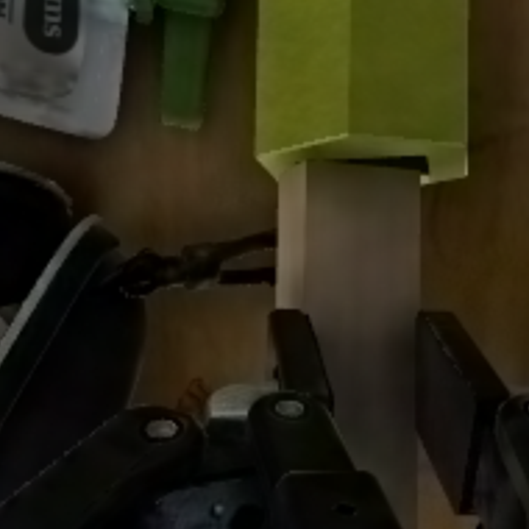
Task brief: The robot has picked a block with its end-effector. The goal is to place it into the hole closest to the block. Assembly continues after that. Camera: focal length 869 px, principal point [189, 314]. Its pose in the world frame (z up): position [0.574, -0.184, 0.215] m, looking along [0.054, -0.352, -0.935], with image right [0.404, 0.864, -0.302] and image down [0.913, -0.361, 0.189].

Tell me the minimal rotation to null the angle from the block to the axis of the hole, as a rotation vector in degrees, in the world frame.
[-1, -1, 0]

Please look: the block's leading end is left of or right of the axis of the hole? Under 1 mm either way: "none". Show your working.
Leading end at [348, 172], hole at [363, 168]
Gap along the axis ≈ 1.4 mm
Pushed straight in, it lands at [348, 165]
Its miss has a component of 15.5 px left
Scale that way ≈ 5.1 px/mm
Offset = 15.5 / 5.1 = 3.0 mm
Final answer: left

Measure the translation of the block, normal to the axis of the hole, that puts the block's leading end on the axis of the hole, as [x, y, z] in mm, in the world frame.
[1.7, 2.2, -2.7]

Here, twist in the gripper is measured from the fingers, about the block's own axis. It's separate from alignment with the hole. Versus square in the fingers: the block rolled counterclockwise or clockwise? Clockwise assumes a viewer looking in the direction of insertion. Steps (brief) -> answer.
Across its leading end, its midline runs from [291, 166] to [402, 177]
Square in the fingers, that would run from [287, 170] to [409, 173]
So it's rolled about 16° clockwise
Final answer: clockwise

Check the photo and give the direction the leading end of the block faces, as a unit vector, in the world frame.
[-0.90, 0.36, -0.25]

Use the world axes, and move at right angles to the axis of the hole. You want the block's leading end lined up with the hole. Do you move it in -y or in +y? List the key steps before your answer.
Move right ≈ 3.0 mm, along [0.40, 0.91, -0.12]
Move away from the camera ≈ 2.4 mm, along [0.21, -0.22, -0.95]
y: 3.0 × 0.91 + 2.4 × -0.22 = 2.2 mm
Final answer: +y

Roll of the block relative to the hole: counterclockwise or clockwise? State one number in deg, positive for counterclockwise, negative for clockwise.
-34

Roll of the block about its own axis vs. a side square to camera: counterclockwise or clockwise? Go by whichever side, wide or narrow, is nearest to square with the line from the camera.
clockwise
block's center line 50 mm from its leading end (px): [344, 425]
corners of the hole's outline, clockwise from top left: [294, 161], [426, 154], [430, 174], [308, 179]
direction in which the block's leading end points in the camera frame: [0.02, -1.00, 0.06]
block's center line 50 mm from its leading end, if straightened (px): [344, 425]
